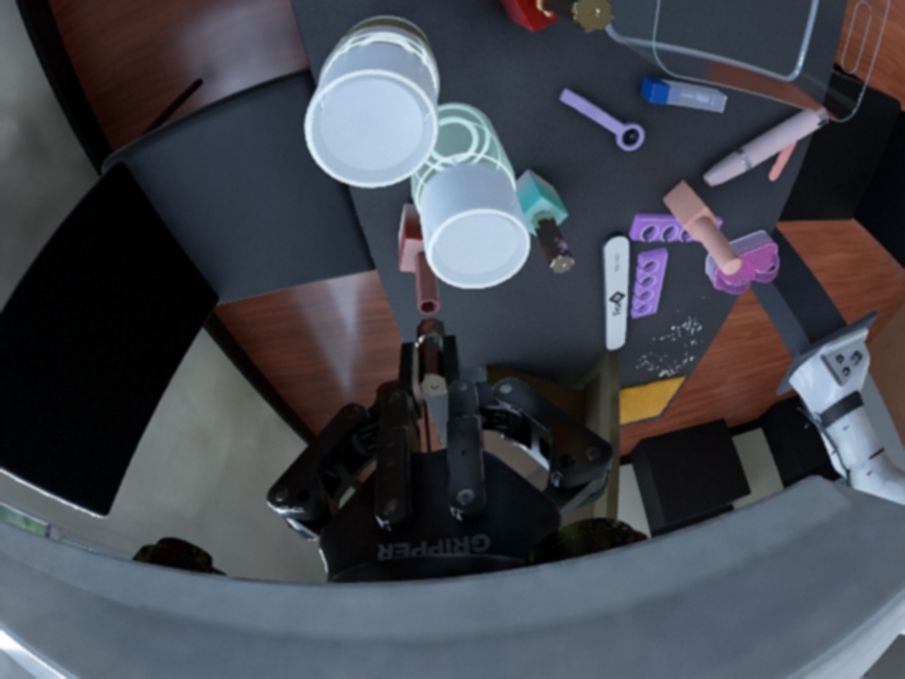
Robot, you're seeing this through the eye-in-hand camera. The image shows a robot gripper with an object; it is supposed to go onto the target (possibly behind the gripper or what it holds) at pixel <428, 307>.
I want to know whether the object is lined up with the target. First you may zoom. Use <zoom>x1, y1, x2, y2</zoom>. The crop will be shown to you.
<zoom>360, 270, 510, 420</zoom>
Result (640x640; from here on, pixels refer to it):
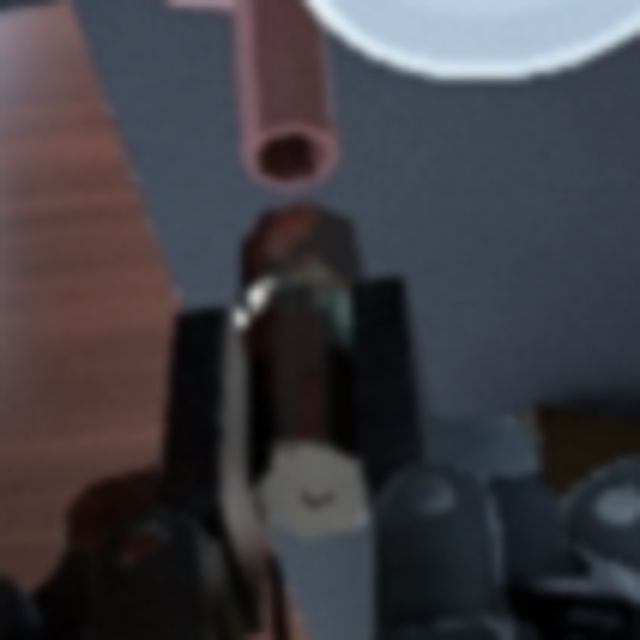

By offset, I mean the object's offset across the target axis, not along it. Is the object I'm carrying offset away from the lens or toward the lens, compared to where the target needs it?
It's offset away from the lens.

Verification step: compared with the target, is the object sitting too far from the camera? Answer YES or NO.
YES

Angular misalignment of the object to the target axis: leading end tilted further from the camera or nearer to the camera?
further

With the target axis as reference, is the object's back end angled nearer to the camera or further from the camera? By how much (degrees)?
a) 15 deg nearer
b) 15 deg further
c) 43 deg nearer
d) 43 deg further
a

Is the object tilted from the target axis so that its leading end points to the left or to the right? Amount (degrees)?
right, 1 deg
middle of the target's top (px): [291, 157]
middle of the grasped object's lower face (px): [302, 251]
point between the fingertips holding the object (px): [306, 355]
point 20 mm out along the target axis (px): [301, 272]
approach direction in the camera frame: [-0.10, -0.80, 0.60]
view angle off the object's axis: 36 deg
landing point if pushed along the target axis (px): [297, 196]
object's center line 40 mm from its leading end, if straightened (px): [325, 502]
